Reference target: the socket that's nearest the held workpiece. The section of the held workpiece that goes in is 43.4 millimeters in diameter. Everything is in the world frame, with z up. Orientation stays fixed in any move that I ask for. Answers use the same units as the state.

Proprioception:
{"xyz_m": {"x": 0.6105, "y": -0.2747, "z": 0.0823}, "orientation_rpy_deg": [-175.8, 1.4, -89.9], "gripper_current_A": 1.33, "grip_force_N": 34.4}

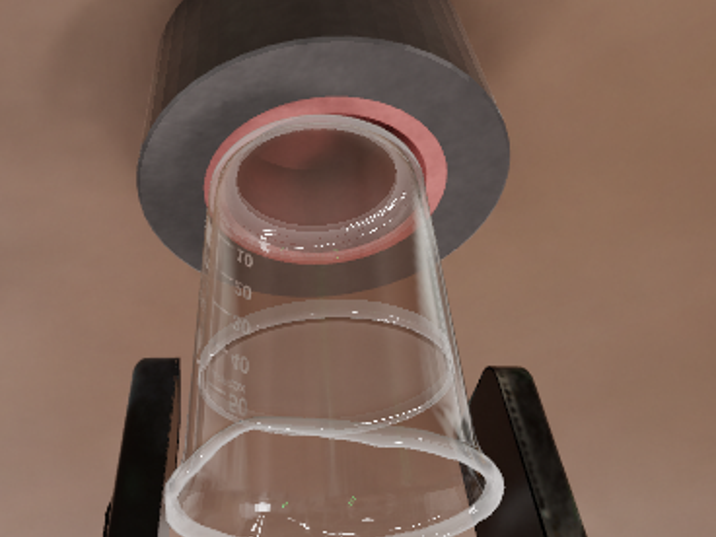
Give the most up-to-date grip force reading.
34.4 N
